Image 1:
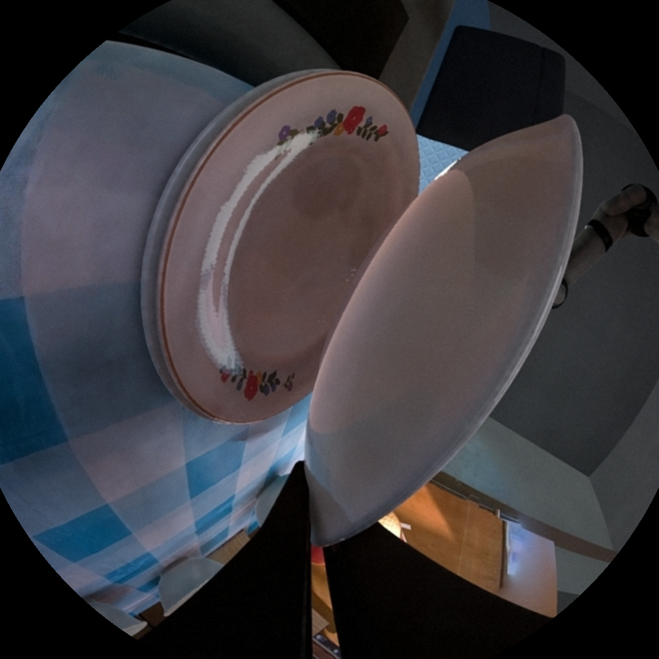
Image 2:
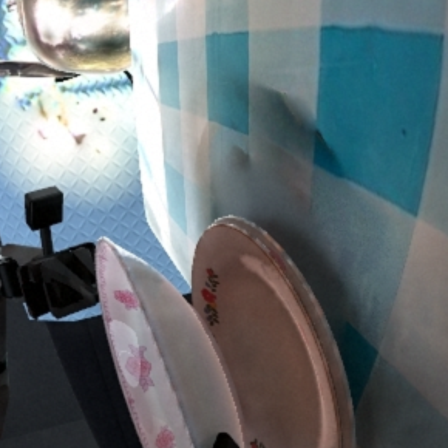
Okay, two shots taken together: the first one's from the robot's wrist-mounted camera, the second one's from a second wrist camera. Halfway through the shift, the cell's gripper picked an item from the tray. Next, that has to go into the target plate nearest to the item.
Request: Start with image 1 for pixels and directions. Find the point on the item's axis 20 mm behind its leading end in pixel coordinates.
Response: (434, 325)
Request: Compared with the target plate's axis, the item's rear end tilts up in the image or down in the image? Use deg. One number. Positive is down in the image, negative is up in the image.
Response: 3.0
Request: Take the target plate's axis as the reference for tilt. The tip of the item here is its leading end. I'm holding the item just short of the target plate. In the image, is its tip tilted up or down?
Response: Up
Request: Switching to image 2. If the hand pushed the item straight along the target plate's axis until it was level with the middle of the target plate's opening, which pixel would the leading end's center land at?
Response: (246, 370)
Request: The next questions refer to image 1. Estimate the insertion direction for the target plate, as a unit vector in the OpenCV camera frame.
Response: [-0.80, -0.48, 0.37]
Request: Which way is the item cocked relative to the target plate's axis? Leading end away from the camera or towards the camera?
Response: Away
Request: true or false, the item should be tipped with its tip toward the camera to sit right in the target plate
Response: true
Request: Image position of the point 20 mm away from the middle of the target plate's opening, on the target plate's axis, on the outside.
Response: (378, 295)
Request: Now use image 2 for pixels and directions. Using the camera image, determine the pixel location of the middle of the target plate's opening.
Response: (247, 371)
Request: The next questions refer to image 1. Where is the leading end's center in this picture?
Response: (395, 302)
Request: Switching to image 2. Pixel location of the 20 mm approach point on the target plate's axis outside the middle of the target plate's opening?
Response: (215, 383)
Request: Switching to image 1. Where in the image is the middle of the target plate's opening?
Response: (341, 277)
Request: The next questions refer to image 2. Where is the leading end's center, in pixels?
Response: (200, 386)
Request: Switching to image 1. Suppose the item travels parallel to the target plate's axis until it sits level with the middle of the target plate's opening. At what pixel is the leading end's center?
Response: (343, 276)
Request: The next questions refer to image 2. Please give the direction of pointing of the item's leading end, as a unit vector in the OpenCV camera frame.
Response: [0.89, -0.25, 0.38]
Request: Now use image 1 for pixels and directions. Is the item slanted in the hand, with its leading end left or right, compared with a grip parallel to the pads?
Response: Left
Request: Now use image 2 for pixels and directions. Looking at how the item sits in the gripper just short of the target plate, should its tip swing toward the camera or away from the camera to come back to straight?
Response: Its tip should swing 4.0° toward the camera.
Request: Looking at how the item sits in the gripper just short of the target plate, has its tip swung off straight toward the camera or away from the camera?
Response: Its tip has swung 4.0° away from the camera.
